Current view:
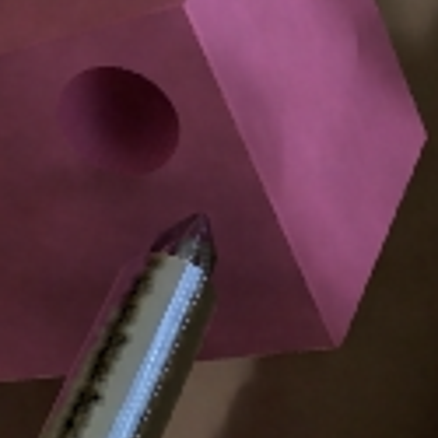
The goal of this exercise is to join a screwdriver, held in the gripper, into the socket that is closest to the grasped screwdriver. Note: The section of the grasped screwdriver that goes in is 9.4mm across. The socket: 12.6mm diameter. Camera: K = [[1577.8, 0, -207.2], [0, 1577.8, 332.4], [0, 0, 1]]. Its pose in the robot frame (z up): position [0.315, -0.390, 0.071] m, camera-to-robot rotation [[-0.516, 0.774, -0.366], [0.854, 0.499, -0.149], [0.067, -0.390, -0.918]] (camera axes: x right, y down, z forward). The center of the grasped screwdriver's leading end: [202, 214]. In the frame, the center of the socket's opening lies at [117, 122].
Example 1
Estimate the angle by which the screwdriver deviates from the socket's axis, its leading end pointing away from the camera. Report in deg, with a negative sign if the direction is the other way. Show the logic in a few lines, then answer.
Leading end at [202, 214]
20 mm back along its center line: [138, 353]
If it were straight, that would be at [131, 345]
The difference has a component of 4.3 px further from the camera
At about 7.93 px/mm, that's 4.3 / 7.93 = 0.5 mm
Its tail end leans asin(0.5 / 20) = 1° that way, so its leading end points nearer to the camera
Answer: -1

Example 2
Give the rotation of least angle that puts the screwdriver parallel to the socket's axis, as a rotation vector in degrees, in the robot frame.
[1, -2, -3]

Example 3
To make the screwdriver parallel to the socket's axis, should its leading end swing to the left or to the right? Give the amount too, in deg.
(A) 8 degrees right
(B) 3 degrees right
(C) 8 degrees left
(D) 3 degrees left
B

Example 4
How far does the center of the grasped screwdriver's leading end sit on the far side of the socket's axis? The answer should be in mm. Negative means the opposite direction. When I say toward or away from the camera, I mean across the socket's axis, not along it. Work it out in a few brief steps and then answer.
Leading end at [202, 214], socket at [117, 122]
Gap along the axis ≈ 3.9 mm
Pushed straight in, it lands at [214, 191]
Its miss has a component of 14.6 px further from the camera
Scale that way ≈ 8.07 px/mm
Offset = 14.6 / 8.07 = 1.8 mm
Answer: +1.8

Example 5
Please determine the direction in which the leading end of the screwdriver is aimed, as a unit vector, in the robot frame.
[-0.96, -0.05, -0.27]

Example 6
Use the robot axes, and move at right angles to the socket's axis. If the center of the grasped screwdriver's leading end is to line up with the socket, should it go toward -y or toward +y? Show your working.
Move to the right ≈ -11.6 mm, along [0.00, 1.00, 0.00]
Move further from the camera ≈ -1.8 mm, along [0.29, 0.00, -0.96]
y: -11.6 × 1.0 + -1.8 × 0.0 = -11.6 mm
Answer: -y

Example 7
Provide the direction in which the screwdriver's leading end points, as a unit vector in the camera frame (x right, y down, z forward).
[0.44, -0.66, 0.60]

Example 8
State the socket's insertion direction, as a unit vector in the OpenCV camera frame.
[0.47, -0.63, 0.62]
